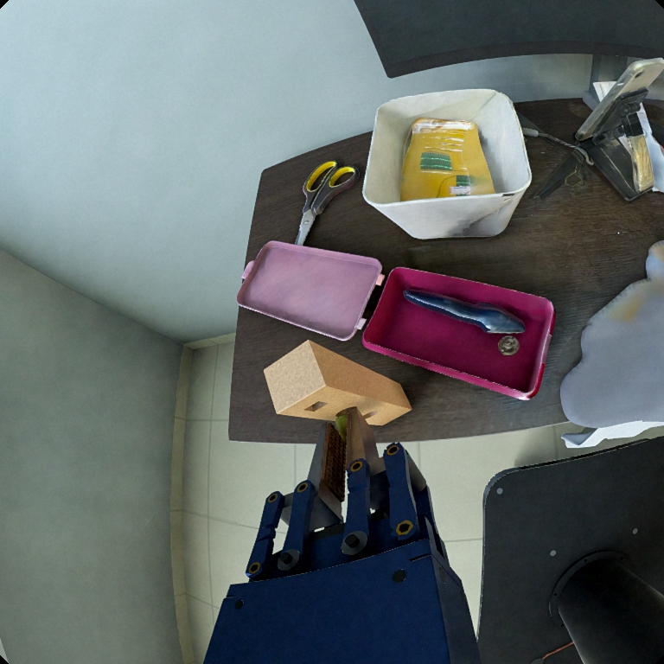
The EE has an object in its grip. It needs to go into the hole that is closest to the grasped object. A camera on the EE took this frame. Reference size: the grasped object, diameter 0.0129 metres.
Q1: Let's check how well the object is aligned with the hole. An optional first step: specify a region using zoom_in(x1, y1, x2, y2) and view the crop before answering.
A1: zoom_in(300, 370, 400, 470)
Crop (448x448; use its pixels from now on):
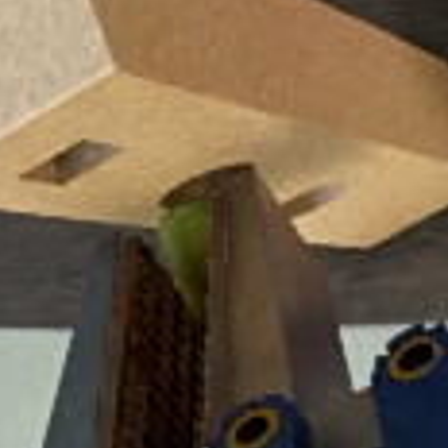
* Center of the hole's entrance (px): (207, 186)
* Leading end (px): (195, 208)
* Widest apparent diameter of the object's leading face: 86 px
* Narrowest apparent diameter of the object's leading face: 22 px
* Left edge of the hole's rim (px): (158, 206)
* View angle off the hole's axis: 75°
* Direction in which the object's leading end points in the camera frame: [-0.34, -0.80, 0.50]
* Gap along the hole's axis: 1.3 mm
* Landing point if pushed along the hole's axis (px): (192, 200)
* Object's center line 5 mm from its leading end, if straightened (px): (207, 239)
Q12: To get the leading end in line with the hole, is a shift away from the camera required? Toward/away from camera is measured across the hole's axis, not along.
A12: No
